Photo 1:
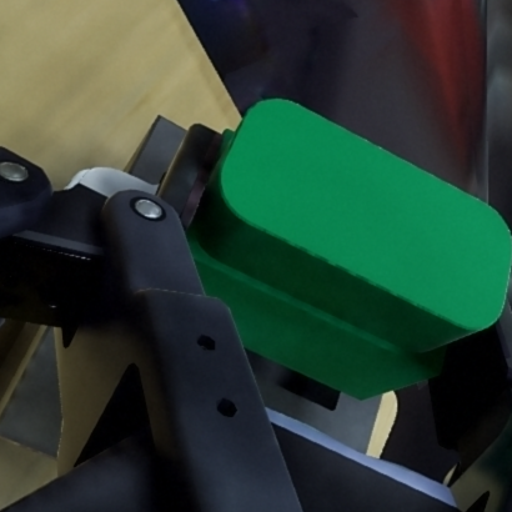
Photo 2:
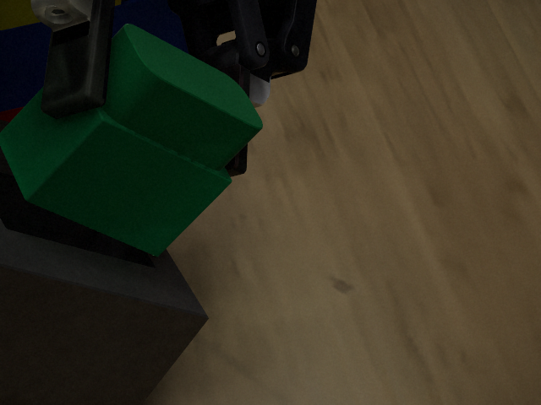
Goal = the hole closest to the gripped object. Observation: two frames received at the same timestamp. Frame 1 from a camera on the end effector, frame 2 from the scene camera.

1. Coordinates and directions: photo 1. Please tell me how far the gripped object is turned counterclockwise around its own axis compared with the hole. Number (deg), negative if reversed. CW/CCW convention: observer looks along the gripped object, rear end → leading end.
-1
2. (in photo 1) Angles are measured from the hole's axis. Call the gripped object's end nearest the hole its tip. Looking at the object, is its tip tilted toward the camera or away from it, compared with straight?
away
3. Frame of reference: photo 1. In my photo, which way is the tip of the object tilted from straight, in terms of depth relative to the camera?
Away from the camera
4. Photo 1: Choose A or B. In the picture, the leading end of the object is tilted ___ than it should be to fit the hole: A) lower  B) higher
A
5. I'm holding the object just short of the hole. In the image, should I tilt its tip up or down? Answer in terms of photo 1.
Up
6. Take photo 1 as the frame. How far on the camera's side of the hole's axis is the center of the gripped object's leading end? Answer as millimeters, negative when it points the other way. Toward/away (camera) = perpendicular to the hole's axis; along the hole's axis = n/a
-2.3
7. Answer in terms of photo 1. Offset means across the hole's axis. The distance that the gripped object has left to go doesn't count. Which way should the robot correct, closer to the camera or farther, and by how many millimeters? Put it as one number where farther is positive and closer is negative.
-2.3 mm
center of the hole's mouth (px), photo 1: (253, 306)
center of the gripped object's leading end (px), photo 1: (274, 297)
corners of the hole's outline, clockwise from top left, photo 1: (170, 199), (368, 303), (334, 412), (117, 310)
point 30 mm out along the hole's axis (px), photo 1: (302, 285)
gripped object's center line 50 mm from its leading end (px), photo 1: (357, 228)
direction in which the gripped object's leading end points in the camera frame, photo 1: [-0.34, 0.38, 0.86]
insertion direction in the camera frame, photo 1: [-0.42, 0.27, 0.86]
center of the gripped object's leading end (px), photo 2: (78, 198)
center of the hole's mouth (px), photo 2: (64, 216)
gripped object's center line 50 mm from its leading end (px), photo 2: (178, 94)
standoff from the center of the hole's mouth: 9.4 mm
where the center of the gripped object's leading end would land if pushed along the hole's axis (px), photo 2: (62, 219)
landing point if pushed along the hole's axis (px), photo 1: (260, 303)
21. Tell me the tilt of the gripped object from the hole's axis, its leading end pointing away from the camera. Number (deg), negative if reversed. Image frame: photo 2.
-2
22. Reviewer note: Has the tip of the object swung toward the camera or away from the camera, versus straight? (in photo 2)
The tip has swung 2° toward the camera.
